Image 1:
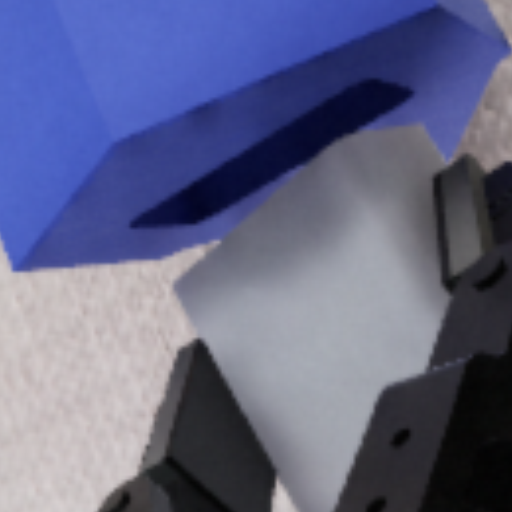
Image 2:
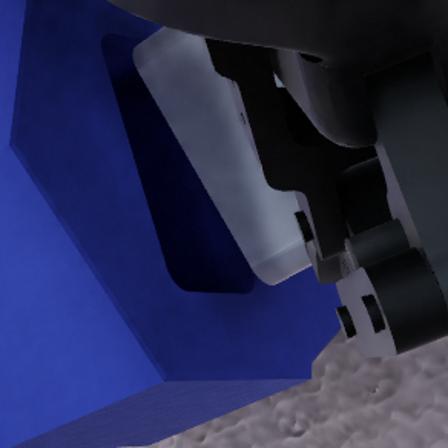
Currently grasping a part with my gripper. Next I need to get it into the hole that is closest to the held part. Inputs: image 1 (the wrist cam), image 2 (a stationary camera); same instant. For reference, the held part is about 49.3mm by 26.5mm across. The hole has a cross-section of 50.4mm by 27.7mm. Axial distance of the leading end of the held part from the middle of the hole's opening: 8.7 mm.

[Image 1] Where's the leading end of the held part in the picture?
(294, 208)

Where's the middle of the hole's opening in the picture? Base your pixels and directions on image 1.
(272, 159)

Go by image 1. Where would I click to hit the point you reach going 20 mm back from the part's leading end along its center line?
(352, 308)

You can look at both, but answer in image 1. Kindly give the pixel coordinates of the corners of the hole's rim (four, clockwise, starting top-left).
(118, 228), (367, 75), (421, 92), (198, 225)

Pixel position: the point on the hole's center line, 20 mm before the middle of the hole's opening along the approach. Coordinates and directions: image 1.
(323, 264)

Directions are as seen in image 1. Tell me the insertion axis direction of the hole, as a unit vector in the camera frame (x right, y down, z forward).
[-0.44, -0.87, 0.20]

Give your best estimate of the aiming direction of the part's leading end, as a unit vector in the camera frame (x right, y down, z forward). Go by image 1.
[-0.50, -0.83, 0.25]

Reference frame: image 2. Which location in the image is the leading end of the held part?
(228, 155)

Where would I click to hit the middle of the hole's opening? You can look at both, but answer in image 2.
(178, 164)

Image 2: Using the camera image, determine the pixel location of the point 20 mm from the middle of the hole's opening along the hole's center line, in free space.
(266, 119)

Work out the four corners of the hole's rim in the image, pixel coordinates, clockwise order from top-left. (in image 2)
(95, 30), (183, 47), (259, 294), (173, 291)

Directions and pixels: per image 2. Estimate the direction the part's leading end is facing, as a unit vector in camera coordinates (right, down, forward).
[-0.68, 0.42, 0.60]

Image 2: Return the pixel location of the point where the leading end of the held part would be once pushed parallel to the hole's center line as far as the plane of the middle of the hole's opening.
(191, 174)

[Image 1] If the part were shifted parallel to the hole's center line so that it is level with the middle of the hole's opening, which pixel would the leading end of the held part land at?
(272, 164)

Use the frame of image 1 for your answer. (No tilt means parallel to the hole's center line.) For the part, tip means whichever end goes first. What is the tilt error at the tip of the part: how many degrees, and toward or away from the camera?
3.3° away from the camera

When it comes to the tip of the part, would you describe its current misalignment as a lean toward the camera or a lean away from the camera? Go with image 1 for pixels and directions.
Away

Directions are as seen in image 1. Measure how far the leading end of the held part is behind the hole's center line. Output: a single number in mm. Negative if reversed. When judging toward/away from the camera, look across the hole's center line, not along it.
3.7

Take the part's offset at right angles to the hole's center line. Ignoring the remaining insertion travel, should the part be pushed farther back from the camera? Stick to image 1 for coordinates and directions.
No.

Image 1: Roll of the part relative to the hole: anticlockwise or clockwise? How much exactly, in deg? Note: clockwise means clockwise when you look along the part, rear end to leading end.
16.0° anticlockwise

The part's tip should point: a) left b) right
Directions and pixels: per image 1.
b

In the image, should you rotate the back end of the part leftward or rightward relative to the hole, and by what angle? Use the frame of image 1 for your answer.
Leftward, 4.1°
